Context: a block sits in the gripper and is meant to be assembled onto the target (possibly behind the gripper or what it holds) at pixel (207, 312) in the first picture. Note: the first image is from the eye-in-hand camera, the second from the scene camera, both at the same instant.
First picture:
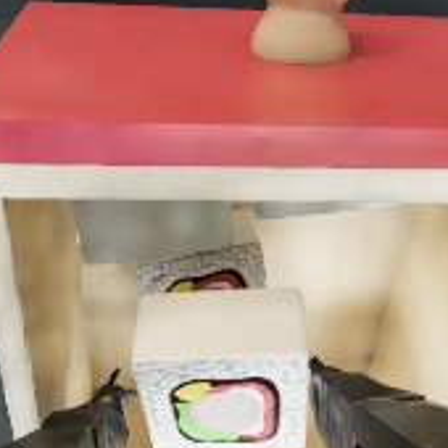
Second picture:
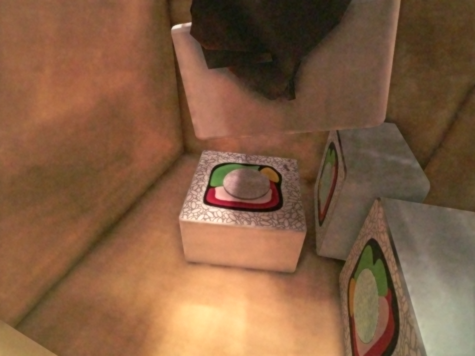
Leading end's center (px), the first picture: (225, 340)
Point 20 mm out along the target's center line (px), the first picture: (214, 354)
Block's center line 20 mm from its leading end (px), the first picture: (225, 407)
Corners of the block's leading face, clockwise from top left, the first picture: (136, 290), (303, 281), (298, 382), (161, 388)
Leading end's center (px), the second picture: (286, 111)
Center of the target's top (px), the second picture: (246, 181)
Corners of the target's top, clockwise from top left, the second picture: (202, 148), (296, 155), (308, 229), (177, 217)
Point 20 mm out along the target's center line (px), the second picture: (249, 127)
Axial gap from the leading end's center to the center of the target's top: 27 mm
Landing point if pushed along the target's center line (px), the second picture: (273, 191)
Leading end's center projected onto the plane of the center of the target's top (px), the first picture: (214, 283)

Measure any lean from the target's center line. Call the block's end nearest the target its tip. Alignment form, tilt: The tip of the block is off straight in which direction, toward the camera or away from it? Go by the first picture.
The tip is off straight by 12° toward the camera.

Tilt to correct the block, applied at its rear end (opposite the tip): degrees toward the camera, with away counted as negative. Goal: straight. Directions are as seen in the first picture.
12°

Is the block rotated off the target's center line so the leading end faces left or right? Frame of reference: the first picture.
Right

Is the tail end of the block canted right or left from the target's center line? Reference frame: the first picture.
Left

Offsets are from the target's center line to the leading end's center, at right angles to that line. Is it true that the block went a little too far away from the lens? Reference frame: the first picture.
No

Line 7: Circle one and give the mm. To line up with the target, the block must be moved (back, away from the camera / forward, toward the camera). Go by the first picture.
Back, away from the camera, 9 mm

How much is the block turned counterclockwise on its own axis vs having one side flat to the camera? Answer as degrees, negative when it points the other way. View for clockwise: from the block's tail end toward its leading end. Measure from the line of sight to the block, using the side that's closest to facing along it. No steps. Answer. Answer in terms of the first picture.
4

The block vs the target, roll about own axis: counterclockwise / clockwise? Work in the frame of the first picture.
Clockwise
